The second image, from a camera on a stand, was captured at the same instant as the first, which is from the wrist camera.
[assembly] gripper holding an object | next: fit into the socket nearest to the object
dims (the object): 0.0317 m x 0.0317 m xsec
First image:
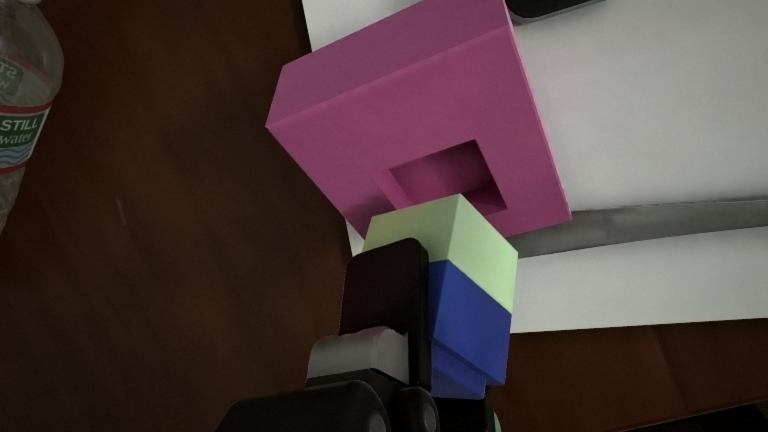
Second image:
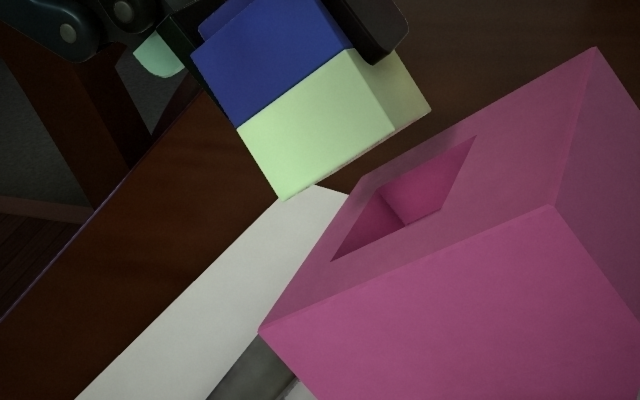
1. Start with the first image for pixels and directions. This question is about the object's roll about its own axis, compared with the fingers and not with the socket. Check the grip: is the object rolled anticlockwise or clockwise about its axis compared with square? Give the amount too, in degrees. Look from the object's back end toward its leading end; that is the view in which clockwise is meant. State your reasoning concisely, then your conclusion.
Across its leading end, its midline runs from (403, 242) to (491, 224)
Square in the fingers, that would run from (399, 238) to (495, 229)
So it's rolled about 9° anticlockwise
So: 9° anticlockwise

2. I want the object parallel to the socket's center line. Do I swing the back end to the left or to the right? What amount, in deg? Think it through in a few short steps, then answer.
Leading end at (444, 234)
20 mm back along its center line: (432, 295)
If it were straight, that would be at (448, 292)
The difference has a component of 16.0 px to the left
At about 3.68 px/mm, that's 16.0 / 3.68 = 4.3 mm
Its back end leans asin(4.3 / 20) = 12° that way, so its leading end points to the right
So: 12° right

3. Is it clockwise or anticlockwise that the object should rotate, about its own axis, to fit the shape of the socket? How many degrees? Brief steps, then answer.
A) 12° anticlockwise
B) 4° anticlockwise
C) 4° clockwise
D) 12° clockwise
Across its leading end, its midline runs from (403, 242) to (491, 224)
Matched to the socket, that would run from (397, 236) to (496, 230)
So it's rolled about 12° anticlockwise
So: D

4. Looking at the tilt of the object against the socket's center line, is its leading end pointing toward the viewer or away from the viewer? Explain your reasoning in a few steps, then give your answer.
Leading end at (444, 234)
20 mm back along its center line: (432, 295)
If it were straight, that would be at (448, 292)
The difference has a component of 4.2 px away from the viewer
At about 1.9 px/mm, that's 4.2 / 1.9 = 2.2 mm
Its back end leans asin(2.2 / 20) = 6° that way, so its leading end points toward the viewer
So: Toward

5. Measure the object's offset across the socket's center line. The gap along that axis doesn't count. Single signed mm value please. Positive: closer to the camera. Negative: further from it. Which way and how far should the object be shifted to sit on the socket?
3.0

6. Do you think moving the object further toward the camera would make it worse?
No
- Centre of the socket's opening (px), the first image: (441, 192)
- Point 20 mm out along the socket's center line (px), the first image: (444, 243)
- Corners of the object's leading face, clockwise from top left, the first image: (371, 216), (460, 192), (518, 252), (432, 265)
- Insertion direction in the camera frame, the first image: [0.03, -0.77, 0.64]
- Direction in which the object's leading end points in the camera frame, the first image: [0.23, -0.83, 0.51]
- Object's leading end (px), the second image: (360, 154)
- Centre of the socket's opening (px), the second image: (404, 197)
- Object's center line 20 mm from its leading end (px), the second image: (314, 82)
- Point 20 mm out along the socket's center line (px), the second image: (352, 131)
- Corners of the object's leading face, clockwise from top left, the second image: (281, 203), (395, 130), (432, 110), (333, 173)
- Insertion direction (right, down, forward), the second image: [0.62, 0.75, 0.21]
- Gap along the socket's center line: 14.1 mm
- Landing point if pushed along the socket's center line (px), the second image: (396, 200)
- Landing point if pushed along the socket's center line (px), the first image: (442, 198)

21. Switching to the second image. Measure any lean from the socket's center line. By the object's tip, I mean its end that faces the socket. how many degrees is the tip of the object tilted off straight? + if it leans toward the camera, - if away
+13°
